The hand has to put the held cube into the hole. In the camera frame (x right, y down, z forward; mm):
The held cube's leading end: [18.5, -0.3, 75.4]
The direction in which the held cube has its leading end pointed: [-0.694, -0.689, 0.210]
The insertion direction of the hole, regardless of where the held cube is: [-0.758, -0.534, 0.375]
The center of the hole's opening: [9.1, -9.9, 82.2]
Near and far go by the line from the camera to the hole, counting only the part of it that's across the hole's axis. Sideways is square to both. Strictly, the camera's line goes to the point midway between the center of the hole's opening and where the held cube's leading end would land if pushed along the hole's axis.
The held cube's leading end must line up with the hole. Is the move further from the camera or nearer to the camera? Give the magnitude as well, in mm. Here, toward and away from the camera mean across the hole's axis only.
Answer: 1.7 mm further
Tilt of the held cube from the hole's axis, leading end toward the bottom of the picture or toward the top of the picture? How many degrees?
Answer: 10.8° up
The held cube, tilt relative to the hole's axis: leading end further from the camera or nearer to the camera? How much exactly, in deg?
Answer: 8.1° nearer
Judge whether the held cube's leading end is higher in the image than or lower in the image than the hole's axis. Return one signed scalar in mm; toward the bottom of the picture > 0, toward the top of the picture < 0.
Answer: 2.2
